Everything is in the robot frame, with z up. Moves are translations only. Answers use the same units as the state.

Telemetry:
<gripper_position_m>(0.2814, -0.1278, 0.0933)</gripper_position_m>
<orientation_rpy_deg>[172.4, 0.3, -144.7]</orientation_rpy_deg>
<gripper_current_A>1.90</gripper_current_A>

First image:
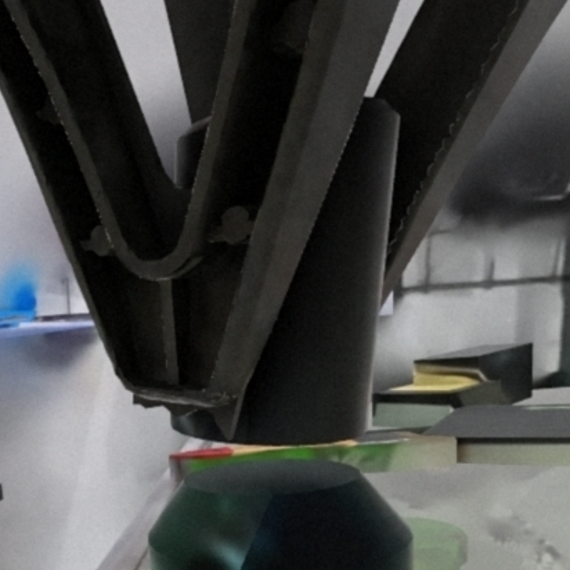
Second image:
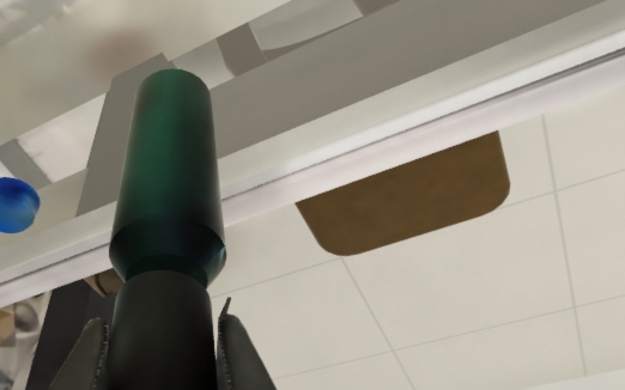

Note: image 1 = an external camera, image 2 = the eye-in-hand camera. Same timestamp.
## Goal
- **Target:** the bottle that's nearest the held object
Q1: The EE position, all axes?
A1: (0.2814, -0.1278, 0.0933)
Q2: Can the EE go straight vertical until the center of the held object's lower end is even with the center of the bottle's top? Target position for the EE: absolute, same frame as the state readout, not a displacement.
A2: (0.2814, -0.1278, 0.0875)
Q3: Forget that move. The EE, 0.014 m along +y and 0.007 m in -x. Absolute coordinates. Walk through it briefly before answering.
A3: Now at (0.2814, -0.1278, 0.0933)
Move by (-0.0070, 0.0140, 0.0000)
x: 0.2814 - 0.0070 = 0.2744
y: -0.1278 + 0.0140 = -0.1138
z: 0.0933 + 0.0000 = 0.0933
Answer: (0.2744, -0.1138, 0.0933)
